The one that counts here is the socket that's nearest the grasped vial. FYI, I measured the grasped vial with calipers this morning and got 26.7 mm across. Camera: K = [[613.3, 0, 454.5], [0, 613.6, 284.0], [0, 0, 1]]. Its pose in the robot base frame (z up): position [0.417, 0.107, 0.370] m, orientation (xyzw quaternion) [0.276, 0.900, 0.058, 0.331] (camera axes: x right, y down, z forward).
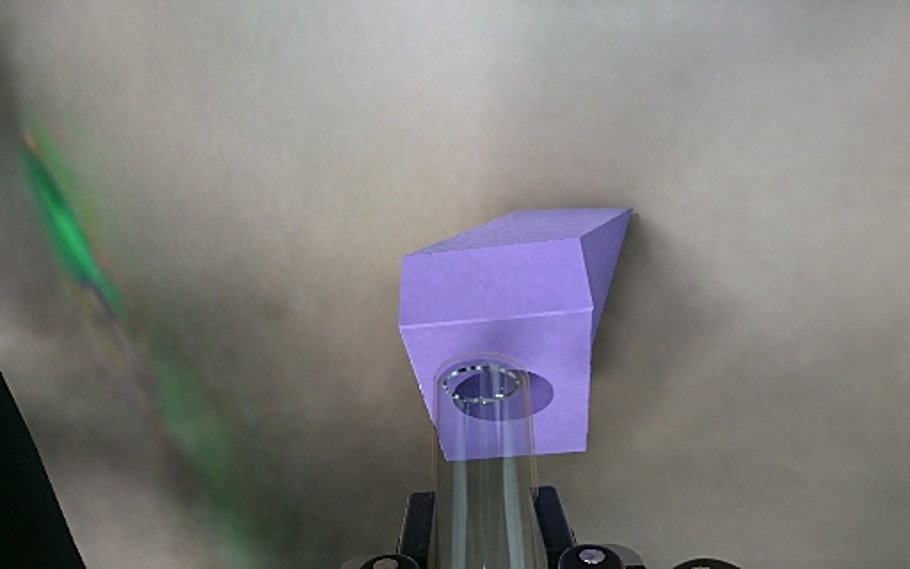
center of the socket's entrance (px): (503, 396)
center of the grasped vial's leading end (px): (480, 371)
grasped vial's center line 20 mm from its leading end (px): (482, 440)
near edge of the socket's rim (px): (502, 369)
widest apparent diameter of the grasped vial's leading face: 91 px
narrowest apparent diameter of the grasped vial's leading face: 43 px
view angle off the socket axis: 60 degrees
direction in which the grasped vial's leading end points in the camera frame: [0.00, -0.81, 0.58]
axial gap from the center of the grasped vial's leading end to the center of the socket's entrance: 1 mm
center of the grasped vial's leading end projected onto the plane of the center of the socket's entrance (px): (480, 368)
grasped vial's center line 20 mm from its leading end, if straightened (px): (484, 437)
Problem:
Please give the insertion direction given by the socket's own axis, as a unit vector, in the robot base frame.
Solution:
[0.07, -0.70, -0.71]
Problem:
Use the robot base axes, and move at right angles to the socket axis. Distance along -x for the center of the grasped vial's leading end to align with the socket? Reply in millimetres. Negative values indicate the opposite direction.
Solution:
-8
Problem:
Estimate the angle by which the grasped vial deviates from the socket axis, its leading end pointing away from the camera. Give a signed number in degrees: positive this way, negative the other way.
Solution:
-5
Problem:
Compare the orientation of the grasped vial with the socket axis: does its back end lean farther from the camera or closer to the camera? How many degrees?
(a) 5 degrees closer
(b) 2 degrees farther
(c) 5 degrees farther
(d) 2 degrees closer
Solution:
c
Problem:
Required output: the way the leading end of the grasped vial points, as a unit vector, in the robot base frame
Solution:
[0.00, -0.73, -0.68]
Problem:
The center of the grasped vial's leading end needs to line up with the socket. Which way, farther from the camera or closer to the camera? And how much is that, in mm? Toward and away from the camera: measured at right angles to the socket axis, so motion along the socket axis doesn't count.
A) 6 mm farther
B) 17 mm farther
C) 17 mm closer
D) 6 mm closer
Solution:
B
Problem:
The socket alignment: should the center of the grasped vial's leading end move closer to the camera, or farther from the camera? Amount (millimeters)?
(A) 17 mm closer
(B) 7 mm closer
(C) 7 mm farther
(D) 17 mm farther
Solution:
D
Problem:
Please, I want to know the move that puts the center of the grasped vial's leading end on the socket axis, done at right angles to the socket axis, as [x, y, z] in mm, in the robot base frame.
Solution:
[7.9, 11.6, -10.7]
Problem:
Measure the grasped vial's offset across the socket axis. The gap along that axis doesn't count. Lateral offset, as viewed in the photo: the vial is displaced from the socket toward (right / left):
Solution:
Left
